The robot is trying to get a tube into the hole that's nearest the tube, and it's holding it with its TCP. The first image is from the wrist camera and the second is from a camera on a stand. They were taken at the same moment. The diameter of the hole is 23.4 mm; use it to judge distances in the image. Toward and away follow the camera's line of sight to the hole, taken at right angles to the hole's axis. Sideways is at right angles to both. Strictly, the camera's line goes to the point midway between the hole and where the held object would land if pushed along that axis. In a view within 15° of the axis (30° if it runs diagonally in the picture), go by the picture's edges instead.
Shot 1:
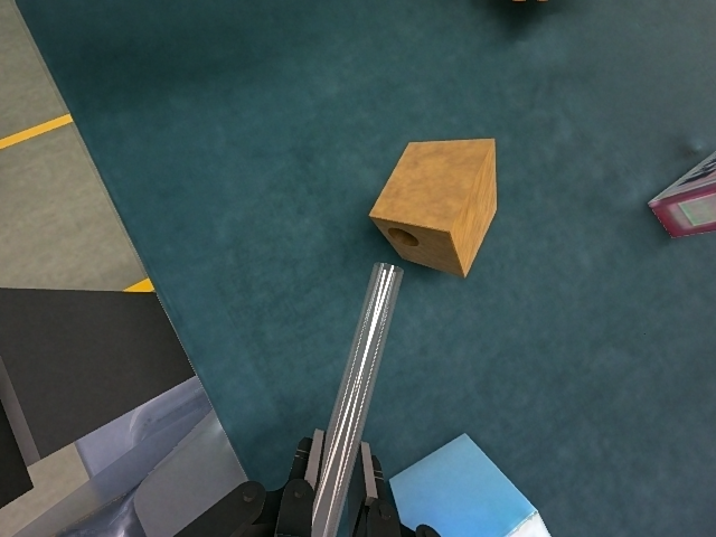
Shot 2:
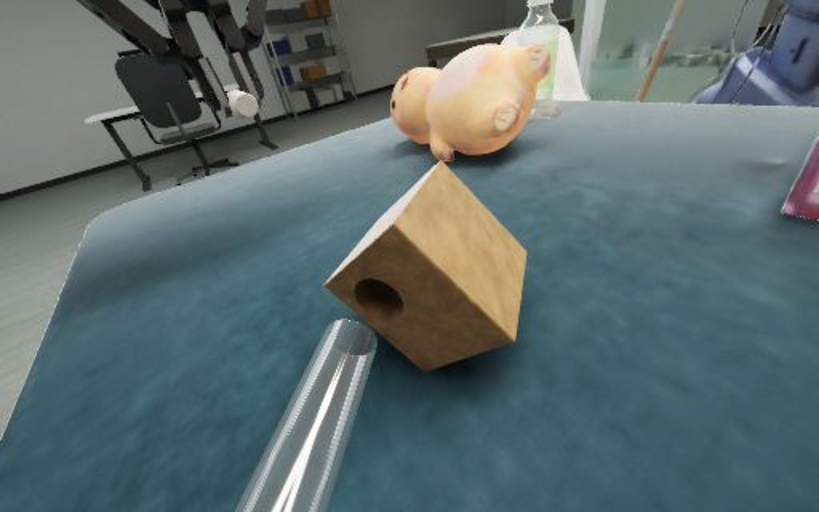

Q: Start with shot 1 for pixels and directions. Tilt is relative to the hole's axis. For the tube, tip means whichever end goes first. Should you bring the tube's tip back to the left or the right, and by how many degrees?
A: The right, 12°

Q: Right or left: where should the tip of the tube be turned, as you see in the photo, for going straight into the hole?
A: right

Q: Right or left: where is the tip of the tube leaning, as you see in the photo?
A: left

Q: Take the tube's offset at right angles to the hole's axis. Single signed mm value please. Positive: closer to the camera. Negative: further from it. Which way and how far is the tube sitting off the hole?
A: 3

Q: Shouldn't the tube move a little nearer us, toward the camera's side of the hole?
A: No
